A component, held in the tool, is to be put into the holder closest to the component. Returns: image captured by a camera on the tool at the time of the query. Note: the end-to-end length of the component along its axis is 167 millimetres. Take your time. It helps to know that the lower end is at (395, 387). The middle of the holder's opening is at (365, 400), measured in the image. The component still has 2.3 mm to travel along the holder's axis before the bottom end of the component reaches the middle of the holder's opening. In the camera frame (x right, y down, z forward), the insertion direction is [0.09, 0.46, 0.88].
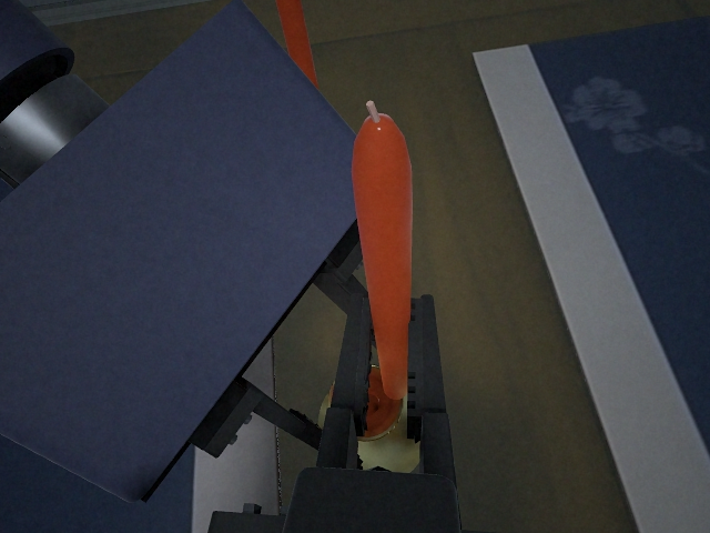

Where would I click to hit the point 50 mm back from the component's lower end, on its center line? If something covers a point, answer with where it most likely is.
(393, 354)

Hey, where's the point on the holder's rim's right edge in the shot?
(398, 400)

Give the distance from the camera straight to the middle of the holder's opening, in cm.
21.9 cm

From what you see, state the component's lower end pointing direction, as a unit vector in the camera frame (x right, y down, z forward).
[0.09, 0.47, 0.88]

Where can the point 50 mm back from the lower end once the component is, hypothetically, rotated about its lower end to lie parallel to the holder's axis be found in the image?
(394, 356)

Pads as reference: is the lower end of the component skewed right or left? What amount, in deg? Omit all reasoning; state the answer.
Right, 0.1°

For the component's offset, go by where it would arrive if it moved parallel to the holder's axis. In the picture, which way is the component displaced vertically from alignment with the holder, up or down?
Up
